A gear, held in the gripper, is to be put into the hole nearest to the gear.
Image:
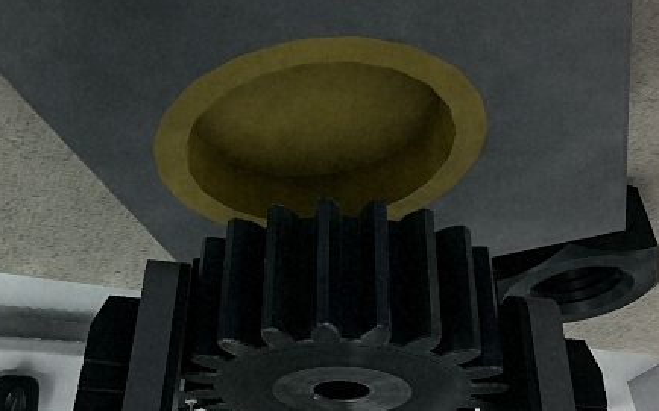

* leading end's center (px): (341, 276)
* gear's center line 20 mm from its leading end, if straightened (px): (356, 391)
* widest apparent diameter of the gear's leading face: 299 px
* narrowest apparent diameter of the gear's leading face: 139 px
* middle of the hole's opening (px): (320, 152)
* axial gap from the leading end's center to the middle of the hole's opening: 28 mm
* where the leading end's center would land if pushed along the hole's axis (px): (325, 145)
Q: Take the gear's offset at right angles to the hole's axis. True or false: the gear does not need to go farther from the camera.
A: False
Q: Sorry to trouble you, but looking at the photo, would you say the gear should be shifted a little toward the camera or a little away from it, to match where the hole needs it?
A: away
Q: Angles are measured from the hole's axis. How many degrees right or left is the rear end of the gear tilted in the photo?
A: 6° left.
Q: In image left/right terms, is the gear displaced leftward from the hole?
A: No
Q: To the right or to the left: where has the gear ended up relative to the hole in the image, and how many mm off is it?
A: To the right, 1 mm
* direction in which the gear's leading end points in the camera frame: [0.04, -0.83, 0.56]
